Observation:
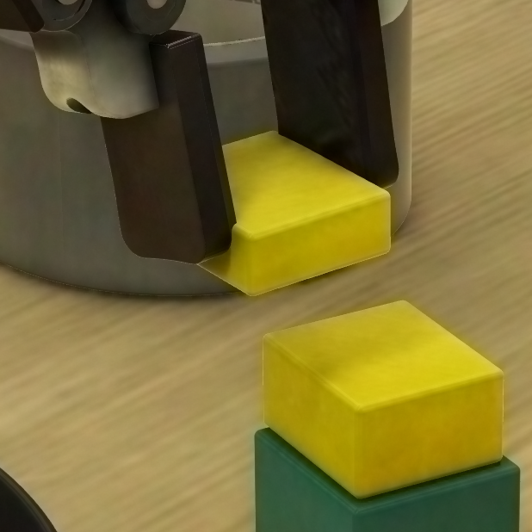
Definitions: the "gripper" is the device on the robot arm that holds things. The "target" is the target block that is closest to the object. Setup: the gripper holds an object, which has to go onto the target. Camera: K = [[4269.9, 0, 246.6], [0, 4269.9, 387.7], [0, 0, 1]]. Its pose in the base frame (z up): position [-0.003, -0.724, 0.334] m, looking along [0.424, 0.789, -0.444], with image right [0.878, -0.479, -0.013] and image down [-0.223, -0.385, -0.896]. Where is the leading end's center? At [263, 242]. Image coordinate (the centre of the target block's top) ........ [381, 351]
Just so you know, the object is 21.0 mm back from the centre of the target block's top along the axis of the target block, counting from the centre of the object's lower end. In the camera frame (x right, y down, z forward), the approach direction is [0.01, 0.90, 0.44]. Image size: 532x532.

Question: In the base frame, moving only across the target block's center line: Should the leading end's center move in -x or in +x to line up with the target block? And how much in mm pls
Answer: 18.1 mm +x

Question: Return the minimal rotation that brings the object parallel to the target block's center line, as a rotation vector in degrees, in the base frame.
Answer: [0, 0, 0]

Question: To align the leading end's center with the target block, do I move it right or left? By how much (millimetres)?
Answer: 19.1 mm right

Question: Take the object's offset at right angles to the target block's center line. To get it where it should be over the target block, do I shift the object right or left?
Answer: right

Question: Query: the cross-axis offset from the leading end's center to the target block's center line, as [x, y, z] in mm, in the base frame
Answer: [18.1, -6.9, 0.0]

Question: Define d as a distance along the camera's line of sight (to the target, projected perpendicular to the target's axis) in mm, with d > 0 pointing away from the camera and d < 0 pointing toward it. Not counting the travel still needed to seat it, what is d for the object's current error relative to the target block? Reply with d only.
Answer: -2.9

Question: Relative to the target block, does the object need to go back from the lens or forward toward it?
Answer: Back from the lens, 2.9 mm.

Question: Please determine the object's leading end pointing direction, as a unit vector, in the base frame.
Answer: [0.01, 0.01, -1.00]

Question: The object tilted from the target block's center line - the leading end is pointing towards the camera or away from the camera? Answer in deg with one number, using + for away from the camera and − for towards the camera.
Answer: 1

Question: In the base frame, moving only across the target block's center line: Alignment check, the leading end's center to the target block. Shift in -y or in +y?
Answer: -y

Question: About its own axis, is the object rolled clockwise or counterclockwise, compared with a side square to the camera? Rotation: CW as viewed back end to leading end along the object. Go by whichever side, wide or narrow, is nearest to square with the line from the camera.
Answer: Counterclockwise

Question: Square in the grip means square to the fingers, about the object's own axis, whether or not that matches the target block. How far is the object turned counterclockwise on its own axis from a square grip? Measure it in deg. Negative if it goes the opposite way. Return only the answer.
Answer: -6

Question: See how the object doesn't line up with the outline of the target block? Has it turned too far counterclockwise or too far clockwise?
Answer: counterclockwise

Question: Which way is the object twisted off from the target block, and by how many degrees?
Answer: Counterclockwise, 7°

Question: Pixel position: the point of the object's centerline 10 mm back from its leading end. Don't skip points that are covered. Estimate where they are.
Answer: [262, 185]

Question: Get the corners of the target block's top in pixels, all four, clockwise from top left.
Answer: [258, 332], [405, 296], [507, 370], [357, 409]

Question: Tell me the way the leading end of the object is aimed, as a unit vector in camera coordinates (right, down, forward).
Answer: [0.02, 0.89, 0.45]

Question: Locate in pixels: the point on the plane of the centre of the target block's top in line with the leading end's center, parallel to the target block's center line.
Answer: [265, 359]

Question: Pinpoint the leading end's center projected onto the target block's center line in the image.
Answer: [382, 234]

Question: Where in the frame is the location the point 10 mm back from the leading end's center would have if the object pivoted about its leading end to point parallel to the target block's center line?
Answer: [262, 185]
